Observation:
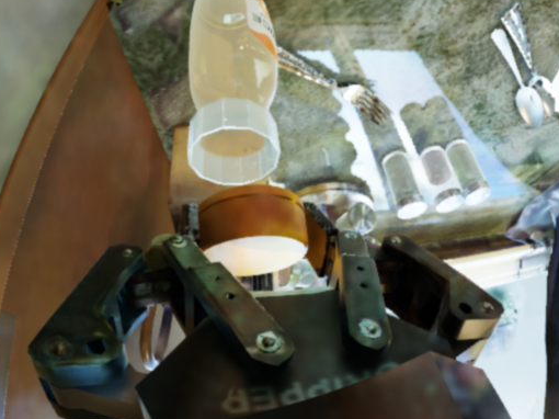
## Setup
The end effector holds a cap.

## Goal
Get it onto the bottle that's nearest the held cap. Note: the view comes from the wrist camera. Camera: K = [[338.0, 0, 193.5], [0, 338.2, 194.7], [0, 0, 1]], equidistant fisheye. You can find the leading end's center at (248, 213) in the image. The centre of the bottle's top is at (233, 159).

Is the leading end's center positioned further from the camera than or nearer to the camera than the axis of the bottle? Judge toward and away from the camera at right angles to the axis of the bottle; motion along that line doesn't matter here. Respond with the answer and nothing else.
further
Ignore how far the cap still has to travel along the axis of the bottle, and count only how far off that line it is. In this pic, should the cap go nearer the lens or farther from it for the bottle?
Nearer
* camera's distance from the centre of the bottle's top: 17.3 cm
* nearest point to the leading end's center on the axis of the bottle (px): (234, 203)
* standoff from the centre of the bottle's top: 26.7 mm
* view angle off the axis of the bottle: 51.0°
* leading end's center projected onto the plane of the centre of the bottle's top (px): (246, 170)
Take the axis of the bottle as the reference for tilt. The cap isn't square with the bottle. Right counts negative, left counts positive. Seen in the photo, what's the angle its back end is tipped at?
-3.0°
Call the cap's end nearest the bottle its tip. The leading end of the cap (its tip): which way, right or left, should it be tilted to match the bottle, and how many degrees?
Right, 3.0°
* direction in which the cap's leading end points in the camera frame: [-0.01, -0.84, 0.54]
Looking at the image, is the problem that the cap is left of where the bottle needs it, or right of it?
It's right of it.
